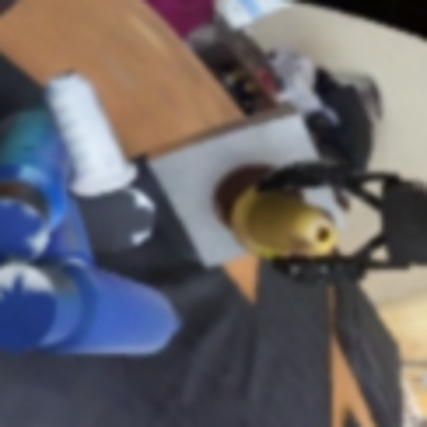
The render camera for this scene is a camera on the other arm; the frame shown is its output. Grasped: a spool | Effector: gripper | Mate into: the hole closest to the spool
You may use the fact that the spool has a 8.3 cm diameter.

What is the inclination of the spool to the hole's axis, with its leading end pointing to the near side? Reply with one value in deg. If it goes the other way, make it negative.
-2

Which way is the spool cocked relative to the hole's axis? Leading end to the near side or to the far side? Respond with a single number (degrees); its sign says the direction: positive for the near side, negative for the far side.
-2

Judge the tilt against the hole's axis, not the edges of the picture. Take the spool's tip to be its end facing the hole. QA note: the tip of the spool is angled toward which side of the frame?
Left

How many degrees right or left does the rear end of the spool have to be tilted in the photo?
29° left.

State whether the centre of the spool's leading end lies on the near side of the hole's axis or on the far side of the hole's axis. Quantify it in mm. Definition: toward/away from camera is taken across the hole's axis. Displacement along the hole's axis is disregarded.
Hard to tell from this view: probably between 3.0 mm to the near side and 14.0 mm to the far side. A closer look or another angle would help.
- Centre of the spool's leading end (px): [267, 219]
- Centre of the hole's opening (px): [258, 202]
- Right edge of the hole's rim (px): [300, 194]
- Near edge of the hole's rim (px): [247, 167]
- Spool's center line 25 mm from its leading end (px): [281, 223]
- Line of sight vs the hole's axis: 18°
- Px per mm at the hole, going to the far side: 0.8

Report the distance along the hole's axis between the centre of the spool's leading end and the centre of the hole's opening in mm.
Unclear from this far: about 0 to 62 mm. A closer look would help.
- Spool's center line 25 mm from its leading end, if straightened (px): [269, 227]
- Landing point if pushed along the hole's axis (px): [264, 210]
